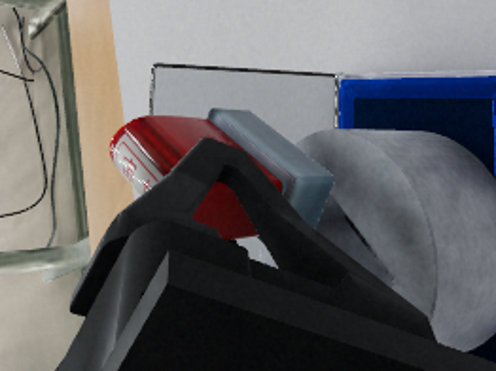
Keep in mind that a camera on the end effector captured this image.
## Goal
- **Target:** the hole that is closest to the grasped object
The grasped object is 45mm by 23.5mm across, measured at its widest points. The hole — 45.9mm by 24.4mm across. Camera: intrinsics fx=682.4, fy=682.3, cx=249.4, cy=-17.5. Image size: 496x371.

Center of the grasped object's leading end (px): (276, 172)
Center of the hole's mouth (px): (335, 249)
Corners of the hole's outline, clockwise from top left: (316, 174), (396, 281), (358, 333), (284, 223)
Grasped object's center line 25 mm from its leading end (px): (219, 174)
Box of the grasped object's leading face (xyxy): [225, 109, 336, 245]
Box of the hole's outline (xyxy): [284, 174, 396, 333]
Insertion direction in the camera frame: [0.76, 0.15, 0.63]
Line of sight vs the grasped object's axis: 44.5°
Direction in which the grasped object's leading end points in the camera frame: [0.73, 0.17, 0.66]

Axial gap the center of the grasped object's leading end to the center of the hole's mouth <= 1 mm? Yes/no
No
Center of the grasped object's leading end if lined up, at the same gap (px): (282, 257)
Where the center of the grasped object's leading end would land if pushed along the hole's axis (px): (328, 171)

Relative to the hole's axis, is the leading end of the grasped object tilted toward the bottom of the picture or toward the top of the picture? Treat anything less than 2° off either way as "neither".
neither

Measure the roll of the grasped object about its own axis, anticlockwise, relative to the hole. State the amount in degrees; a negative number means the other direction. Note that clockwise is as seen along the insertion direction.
13.7

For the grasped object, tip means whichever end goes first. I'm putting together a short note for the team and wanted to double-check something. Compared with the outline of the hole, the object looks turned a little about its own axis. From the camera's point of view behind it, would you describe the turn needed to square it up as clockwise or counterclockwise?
Clockwise

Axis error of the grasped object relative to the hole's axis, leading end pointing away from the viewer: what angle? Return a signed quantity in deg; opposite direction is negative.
2.7

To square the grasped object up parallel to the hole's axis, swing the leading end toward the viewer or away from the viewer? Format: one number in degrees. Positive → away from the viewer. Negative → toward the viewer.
-2.7
